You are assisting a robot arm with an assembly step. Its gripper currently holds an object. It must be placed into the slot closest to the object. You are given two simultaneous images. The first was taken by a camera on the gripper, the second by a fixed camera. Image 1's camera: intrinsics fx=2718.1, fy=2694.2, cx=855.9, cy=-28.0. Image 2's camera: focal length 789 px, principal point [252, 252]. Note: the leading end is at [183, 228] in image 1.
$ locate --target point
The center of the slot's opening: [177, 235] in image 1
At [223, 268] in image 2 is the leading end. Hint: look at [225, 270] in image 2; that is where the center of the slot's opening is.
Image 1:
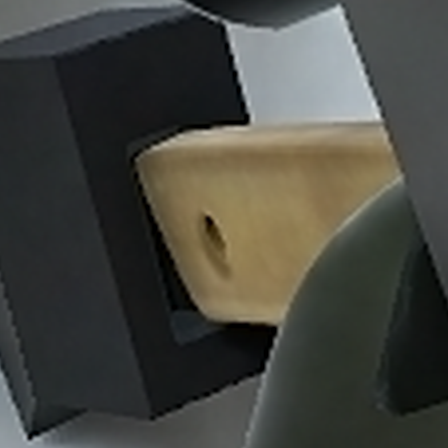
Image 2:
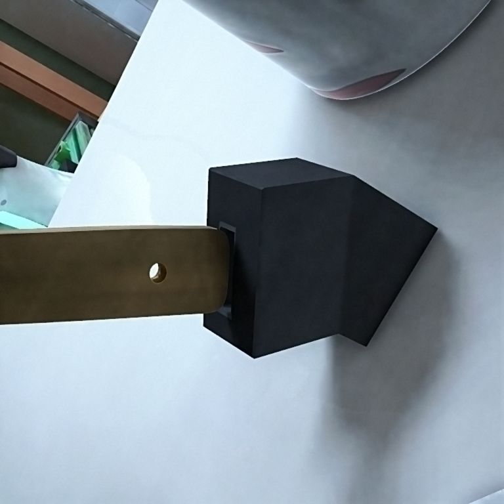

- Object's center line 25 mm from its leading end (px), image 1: [245, 228]
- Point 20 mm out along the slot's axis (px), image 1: [253, 240]
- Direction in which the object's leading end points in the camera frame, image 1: [-0.52, 0.08, 0.85]
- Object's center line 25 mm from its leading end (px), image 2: [143, 271]
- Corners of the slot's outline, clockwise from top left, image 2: [219, 225], [234, 232], [230, 314], [216, 305]
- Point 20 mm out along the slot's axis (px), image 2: [167, 282]
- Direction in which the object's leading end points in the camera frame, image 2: [0.88, -0.02, 0.48]
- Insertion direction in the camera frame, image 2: [0.79, -0.16, 0.59]
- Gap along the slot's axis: 1.0 mm
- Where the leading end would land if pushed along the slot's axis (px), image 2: [226, 268]
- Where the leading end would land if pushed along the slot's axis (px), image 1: [180, 228]
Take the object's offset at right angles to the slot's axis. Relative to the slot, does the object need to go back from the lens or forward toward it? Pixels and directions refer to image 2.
Back from the lens, 1.0 mm.
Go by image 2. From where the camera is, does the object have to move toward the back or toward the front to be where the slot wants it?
back
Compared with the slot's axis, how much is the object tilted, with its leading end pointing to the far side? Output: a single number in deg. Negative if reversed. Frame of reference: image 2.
-7
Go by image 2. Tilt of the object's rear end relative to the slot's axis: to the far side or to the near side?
Far side
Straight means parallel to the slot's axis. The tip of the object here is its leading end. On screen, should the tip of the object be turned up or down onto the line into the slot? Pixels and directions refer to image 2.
up
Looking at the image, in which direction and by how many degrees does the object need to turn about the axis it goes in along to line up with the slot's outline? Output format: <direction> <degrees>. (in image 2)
clockwise 7
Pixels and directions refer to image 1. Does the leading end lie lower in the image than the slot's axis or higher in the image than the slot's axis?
Higher
